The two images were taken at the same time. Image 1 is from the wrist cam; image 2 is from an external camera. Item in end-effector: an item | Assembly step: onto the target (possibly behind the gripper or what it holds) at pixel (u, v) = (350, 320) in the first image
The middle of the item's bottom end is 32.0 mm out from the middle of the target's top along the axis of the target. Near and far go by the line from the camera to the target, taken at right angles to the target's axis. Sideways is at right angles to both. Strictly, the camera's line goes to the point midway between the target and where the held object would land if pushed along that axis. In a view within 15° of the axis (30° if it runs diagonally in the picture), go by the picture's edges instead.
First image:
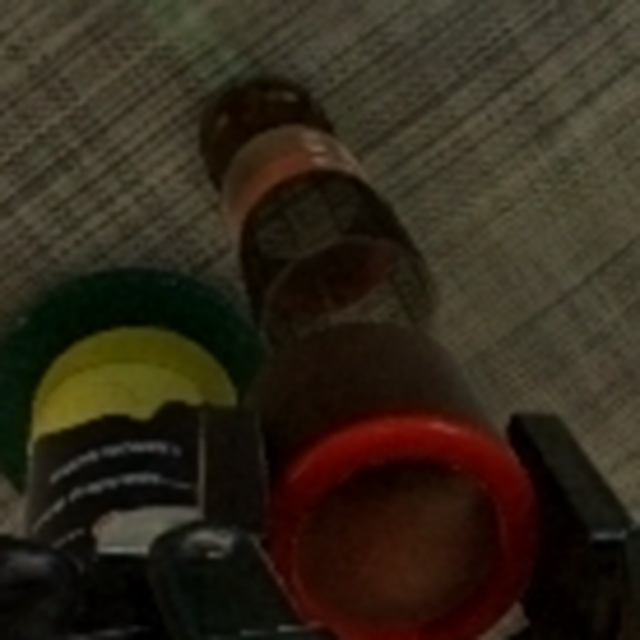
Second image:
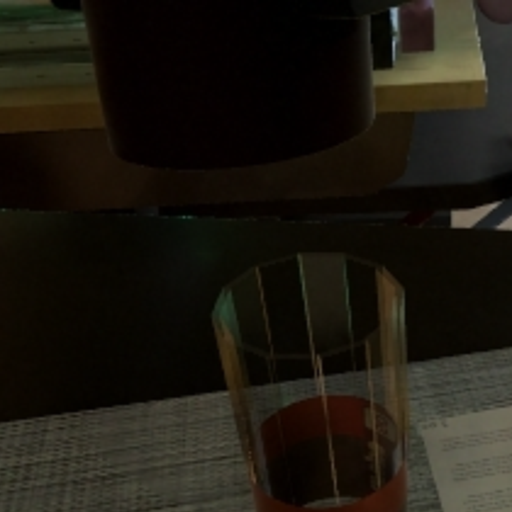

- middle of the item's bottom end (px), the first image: (359, 436)
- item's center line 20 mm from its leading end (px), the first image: (376, 497)
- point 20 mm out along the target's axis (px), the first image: (372, 375)
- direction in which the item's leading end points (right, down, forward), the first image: [0.04, -0.24, 0.97]
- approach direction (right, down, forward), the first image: [-0.04, -0.35, 0.94]
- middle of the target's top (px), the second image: (307, 301)
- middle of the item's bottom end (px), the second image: (244, 129)
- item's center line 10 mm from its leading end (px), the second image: (233, 57)
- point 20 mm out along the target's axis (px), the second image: (293, 196)
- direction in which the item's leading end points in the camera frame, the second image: [0.07, 0.84, 0.53]
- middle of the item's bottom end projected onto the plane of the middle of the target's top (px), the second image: (274, 308)
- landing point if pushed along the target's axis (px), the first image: (325, 342)
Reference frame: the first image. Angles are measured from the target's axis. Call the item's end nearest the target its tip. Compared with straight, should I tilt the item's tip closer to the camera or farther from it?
Closer to the camera.
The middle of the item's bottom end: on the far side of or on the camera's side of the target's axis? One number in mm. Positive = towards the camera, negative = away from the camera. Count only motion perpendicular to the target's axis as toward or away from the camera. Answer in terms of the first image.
-2
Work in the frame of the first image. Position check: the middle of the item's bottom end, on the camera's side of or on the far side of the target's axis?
far side
